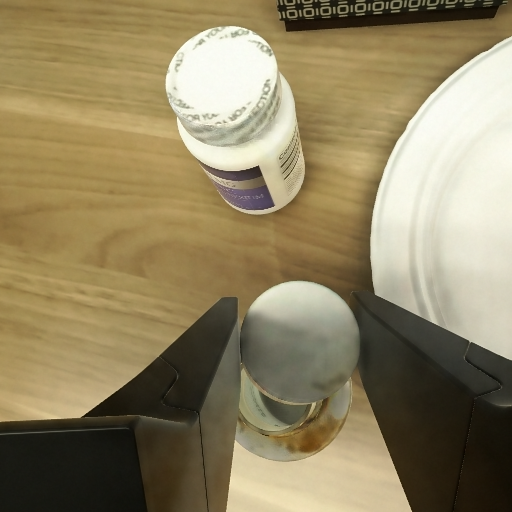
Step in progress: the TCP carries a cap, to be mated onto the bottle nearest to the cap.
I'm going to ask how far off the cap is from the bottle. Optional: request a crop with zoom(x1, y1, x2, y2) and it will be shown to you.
zoom(140, 220, 430, 510)
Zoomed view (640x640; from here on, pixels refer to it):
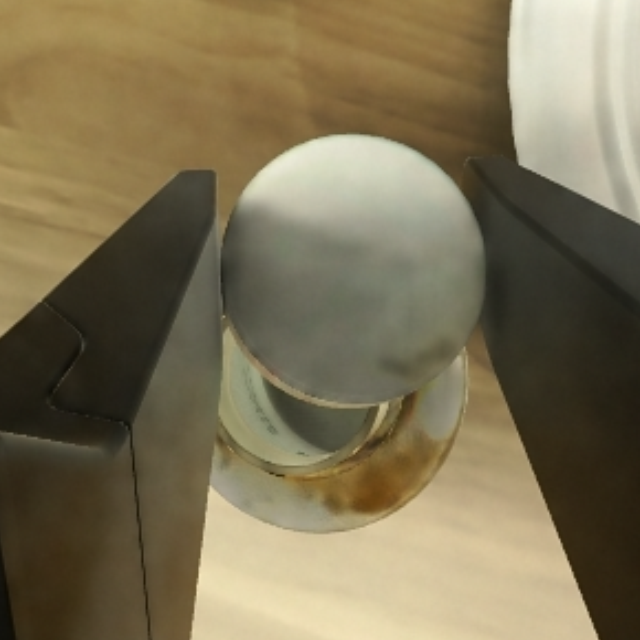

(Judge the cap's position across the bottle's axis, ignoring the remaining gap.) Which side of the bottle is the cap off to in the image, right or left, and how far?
Right, 8 mm

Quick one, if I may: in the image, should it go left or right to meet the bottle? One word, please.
left

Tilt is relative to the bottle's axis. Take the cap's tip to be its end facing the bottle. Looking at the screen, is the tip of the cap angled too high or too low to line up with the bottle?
Too low

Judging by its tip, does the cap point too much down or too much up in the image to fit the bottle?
down

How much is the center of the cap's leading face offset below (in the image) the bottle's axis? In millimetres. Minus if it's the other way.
-11

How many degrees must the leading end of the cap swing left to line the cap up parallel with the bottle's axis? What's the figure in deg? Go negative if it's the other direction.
-10

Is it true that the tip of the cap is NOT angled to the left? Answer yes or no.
no

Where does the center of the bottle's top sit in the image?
[290, 379]

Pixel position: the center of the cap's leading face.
[344, 275]

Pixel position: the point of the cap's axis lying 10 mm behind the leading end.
[353, 265]

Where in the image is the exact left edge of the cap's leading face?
[218, 274]

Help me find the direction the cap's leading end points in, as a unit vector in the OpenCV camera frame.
[0.00, 0.28, 0.96]

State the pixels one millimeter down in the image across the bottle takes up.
8.8

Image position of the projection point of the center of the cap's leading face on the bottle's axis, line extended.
[274, 385]

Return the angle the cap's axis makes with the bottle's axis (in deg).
10°
